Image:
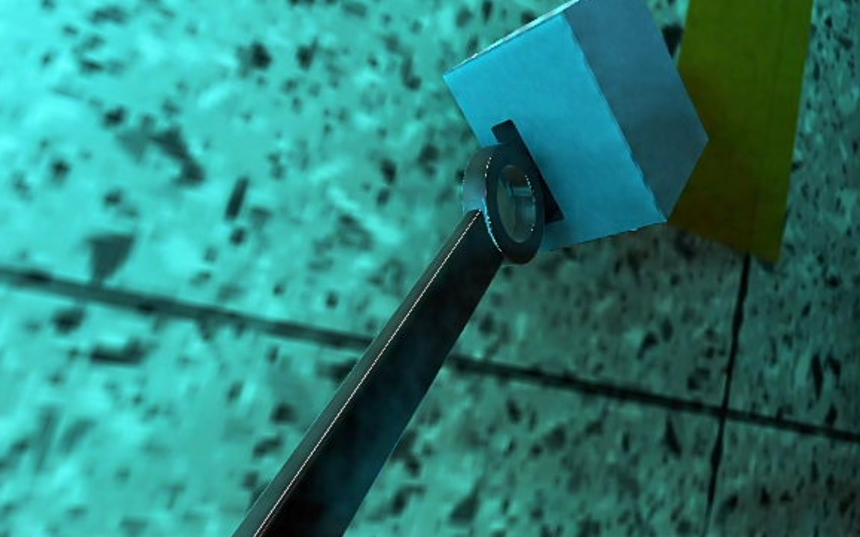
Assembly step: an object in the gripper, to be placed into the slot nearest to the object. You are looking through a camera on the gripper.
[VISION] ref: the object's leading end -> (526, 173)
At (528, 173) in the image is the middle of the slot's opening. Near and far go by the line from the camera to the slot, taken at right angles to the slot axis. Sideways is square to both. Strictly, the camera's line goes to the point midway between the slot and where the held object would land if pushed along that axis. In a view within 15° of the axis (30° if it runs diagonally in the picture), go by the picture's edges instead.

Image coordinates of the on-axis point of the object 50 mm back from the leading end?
(450, 290)
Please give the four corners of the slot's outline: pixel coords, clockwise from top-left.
(490, 127), (511, 118), (565, 218), (543, 225)
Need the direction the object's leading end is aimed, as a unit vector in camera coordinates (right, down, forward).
[0.33, -0.52, 0.79]
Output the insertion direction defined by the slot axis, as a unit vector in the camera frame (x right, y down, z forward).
[0.43, -0.46, 0.78]
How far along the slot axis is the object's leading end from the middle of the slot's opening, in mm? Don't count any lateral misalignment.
1.0 mm
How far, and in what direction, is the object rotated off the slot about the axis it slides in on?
11 degrees clockwise
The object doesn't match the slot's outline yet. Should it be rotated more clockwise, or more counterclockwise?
It should be rotated more counterclockwise.
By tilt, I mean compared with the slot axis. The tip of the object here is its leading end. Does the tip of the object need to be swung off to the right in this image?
Yes.
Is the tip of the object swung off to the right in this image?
No.
